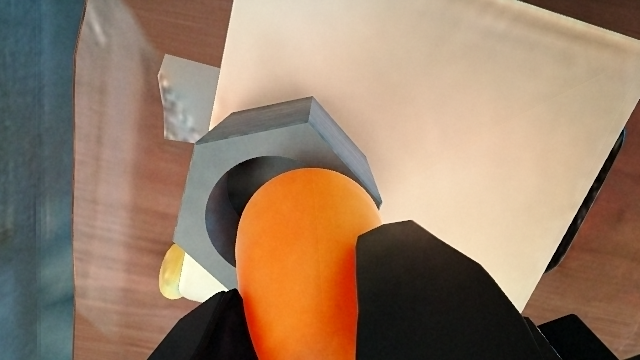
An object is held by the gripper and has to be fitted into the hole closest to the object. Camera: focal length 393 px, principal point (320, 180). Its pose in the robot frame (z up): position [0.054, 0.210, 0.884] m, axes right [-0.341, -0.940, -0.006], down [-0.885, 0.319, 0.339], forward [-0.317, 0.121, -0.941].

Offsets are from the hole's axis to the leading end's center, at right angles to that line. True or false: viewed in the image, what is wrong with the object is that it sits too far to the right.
True
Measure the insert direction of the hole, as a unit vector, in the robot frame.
[0.00, 0.00, -1.00]
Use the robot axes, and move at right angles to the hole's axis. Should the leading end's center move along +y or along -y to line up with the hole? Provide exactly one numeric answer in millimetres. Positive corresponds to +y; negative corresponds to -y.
9
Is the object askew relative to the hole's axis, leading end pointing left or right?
Left
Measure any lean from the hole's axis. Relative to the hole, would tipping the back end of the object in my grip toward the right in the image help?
No
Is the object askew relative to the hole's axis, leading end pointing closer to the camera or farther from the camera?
Closer
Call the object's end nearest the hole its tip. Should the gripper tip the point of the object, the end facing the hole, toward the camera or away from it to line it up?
Away from it
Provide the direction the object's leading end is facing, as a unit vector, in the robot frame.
[0.11, 0.04, -0.99]
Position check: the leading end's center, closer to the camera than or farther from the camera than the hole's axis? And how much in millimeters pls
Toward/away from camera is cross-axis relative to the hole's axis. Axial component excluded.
2 mm closer
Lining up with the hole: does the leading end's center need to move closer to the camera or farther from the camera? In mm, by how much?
2 mm farther
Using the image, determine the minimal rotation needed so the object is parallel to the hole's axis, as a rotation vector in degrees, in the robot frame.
[-2, 6, 0]
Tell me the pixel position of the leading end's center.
(311, 232)
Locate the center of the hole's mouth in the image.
(275, 222)
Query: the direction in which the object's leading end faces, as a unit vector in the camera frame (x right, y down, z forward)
[-0.07, -0.42, 0.91]
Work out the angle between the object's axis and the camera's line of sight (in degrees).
32
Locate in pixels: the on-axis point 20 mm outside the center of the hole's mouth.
(264, 262)
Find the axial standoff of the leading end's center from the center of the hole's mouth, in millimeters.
6
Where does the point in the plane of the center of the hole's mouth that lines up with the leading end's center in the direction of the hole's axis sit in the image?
(312, 222)
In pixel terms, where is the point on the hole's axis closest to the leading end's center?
(272, 232)
